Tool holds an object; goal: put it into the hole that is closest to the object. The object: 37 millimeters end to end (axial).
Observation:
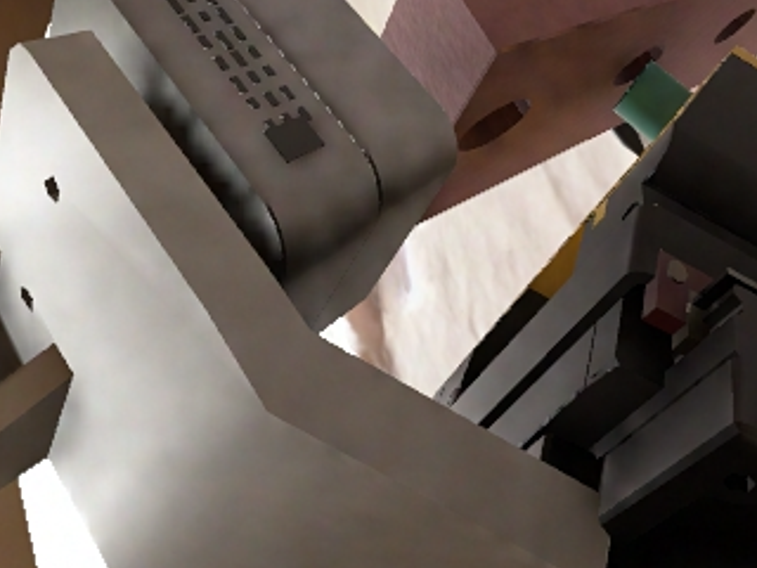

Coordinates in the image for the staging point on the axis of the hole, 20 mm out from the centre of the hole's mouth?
[686, 128]
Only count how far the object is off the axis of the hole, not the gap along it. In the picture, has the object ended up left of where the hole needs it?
Yes
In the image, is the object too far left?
Yes
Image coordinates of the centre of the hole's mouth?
[639, 65]
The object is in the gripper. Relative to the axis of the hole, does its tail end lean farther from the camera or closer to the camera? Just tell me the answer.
Farther
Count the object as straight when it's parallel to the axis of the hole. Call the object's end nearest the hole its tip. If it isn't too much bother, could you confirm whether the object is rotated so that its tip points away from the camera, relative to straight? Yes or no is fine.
No
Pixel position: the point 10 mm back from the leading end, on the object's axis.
[664, 110]
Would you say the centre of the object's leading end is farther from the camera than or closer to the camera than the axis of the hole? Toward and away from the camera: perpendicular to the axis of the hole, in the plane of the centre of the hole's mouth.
Closer
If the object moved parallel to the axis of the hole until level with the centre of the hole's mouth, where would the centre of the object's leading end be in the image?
[618, 65]
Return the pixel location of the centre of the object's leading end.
[631, 83]
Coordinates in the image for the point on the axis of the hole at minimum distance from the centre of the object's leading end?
[652, 82]
